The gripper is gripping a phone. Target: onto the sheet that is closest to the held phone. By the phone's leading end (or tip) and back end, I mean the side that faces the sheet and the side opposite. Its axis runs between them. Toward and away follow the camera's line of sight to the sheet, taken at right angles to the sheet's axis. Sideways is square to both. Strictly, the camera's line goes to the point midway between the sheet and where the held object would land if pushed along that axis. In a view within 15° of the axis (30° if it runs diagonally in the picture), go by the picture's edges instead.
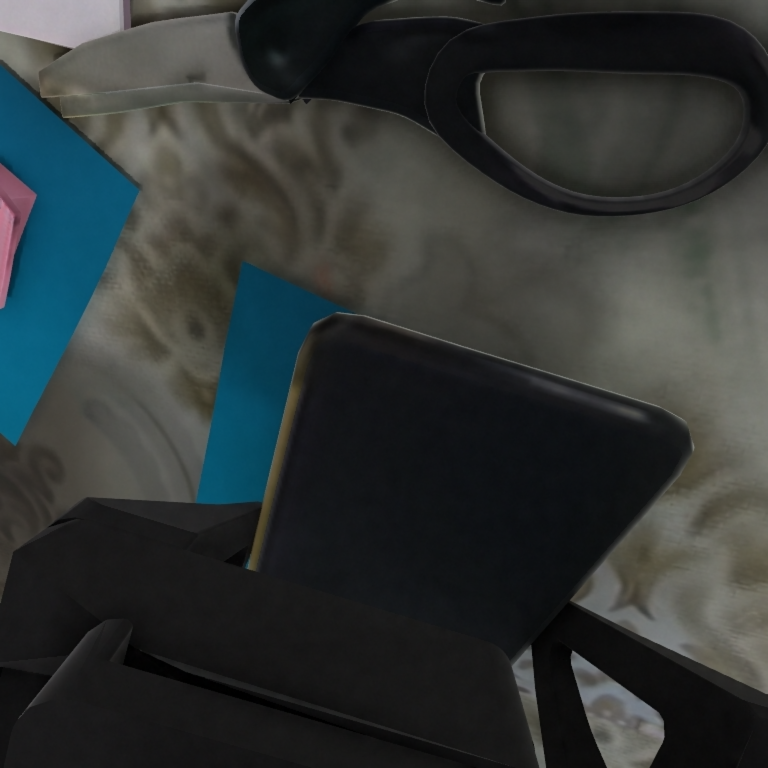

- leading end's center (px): [396, 586]
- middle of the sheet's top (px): [326, 499]
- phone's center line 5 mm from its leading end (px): [394, 601]
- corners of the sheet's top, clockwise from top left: [240, 259], [548, 400], [391, 680], [180, 564]
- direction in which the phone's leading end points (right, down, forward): [0.14, -0.55, 0.82]
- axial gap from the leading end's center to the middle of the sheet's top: 39.7 mm
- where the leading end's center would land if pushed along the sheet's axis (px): [431, 506]
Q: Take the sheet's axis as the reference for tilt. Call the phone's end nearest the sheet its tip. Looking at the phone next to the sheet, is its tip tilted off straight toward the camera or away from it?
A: Its tip is tilted off toward the camera.
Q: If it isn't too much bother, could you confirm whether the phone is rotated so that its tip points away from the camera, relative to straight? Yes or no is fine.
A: No
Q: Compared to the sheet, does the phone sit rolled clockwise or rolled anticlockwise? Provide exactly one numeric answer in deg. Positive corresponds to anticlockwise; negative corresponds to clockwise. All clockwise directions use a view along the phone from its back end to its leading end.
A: +1
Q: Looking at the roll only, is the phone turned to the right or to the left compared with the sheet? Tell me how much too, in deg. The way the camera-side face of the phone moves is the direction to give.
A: left, 1 degree
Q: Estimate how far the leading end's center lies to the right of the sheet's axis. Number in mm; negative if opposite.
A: +33.8
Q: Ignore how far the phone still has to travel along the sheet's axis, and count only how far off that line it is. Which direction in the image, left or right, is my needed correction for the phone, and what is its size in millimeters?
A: Left, 33.8 mm
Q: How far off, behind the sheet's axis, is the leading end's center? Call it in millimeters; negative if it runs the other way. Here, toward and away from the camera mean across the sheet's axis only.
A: -22.4
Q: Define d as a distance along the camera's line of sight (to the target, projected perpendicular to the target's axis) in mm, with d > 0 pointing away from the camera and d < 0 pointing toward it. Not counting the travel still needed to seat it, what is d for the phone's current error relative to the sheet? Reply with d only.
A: -22.4
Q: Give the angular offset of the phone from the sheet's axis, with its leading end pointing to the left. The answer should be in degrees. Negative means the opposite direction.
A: +13
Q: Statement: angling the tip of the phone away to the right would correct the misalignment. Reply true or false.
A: true
